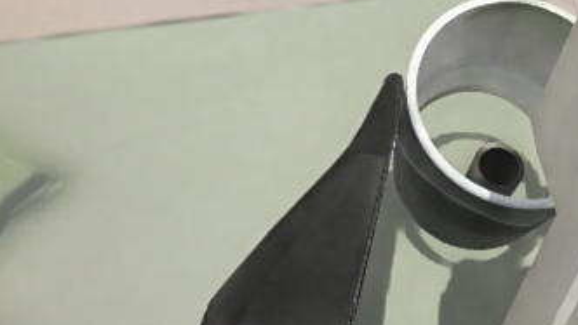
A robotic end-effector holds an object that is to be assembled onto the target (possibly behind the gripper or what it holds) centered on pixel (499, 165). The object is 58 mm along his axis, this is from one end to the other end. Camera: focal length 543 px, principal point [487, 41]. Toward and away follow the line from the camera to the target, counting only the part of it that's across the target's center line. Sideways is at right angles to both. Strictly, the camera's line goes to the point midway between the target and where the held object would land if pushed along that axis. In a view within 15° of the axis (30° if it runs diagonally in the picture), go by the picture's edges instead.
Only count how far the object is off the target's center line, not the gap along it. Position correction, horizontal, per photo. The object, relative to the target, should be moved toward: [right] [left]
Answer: Right
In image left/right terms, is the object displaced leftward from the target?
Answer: Yes
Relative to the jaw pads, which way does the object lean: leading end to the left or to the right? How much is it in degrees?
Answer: 0°
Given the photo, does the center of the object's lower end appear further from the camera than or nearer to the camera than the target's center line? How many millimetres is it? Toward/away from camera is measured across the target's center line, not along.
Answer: 6 mm nearer
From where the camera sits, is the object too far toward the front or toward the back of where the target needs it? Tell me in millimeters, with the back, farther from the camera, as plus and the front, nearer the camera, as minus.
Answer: -6 mm
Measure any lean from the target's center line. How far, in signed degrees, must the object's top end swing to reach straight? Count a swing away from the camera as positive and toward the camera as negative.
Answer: +8°
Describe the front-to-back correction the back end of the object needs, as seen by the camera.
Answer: Leaning away from the camera
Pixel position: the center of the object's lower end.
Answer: [476, 162]
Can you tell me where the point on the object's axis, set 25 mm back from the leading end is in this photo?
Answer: [492, 137]
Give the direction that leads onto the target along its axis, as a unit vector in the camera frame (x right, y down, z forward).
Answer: [-0.22, 0.60, 0.77]
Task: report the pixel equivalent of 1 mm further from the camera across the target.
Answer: 2.6
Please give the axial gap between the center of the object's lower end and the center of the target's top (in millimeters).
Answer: 6
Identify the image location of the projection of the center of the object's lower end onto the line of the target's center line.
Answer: [503, 158]
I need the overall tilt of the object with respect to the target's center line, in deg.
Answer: 8
